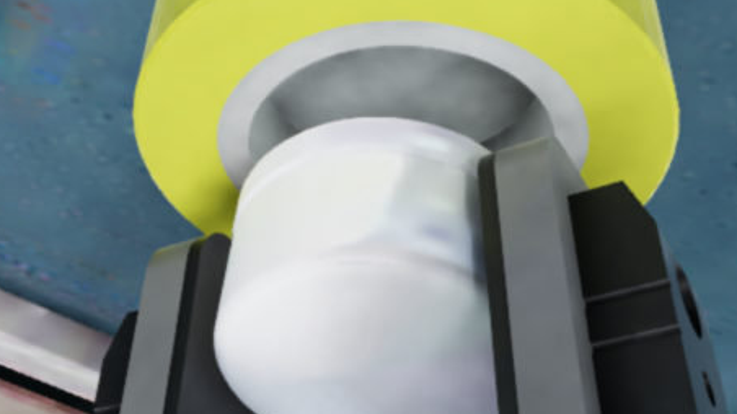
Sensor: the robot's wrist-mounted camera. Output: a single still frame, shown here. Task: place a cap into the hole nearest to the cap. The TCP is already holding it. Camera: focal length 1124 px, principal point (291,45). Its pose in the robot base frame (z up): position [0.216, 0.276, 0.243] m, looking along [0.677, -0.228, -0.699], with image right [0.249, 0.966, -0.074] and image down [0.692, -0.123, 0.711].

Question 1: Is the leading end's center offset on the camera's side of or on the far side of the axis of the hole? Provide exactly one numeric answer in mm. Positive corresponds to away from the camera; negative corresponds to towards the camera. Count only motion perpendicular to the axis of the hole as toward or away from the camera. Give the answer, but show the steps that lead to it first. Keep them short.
Leading end at (382,216), hole at (399,150)
Gap along the axis ≈ 5.4 mm
Pushed straight in, it lands at (383,176)
Its miss has a component of 26.0 px away from the camera
Scale that way ≈ 5.91 px/mm
Offset = 26.0 / 5.91 = 4.4 mm
So: 4.4
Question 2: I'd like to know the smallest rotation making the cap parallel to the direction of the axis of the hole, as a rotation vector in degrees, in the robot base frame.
[0, 6, 0]
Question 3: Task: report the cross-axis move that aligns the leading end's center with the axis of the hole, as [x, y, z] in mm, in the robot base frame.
[-4.0, 2.5, 0.0]
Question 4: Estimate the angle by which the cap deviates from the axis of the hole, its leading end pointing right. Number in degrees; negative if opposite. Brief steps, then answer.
Leading end at (382,216)
10 mm back along its center line: (378,294)
If it were straight, that would be at (380,299)
The difference has a component of 2.5 px left
At about 10.24 px/mm, that's 2.5 / 10.24 = 0.2 mm
Its rear end leans asin(0.2 / 10) = 1° that way, so its leading end points right
So: 1
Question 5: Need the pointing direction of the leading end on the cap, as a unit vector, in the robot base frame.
[0.10, 0.01, -1.00]
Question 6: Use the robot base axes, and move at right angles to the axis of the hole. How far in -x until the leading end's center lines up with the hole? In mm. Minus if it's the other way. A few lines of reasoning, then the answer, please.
Move right ≈ 1.6 mm, along [0.20, 0.98, 0.00]
Move away from the camera ≈ -4.4 mm, along [0.98, -0.20, 0.00]
x: 1.6 × 0.2 + -4.4 × 0.98 = -4.0 mm
So: 4.0
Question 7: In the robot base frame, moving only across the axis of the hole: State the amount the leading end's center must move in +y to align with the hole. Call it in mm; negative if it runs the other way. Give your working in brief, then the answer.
Move right ≈ 1.6 mm, along [0.20, 0.98, 0.00]
Move away from the camera ≈ -4.4 mm, along [0.98, -0.20, 0.00]
y: 1.6 × 0.98 + -4.4 × -0.2 = 2.4 mm
So: 2.4
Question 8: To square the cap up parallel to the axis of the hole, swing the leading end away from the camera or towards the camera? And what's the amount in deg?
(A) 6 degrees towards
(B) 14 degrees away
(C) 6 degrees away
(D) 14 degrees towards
A
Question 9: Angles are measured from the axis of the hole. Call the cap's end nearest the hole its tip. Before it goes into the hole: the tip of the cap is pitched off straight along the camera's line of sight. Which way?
Away from the lens
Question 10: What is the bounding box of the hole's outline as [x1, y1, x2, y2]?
[249, 45, 555, 237]
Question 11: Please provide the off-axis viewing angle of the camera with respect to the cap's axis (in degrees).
48 degrees
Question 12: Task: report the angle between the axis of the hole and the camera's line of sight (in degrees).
51 degrees
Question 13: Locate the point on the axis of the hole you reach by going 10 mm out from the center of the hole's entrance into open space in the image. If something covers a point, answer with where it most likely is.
(398,229)
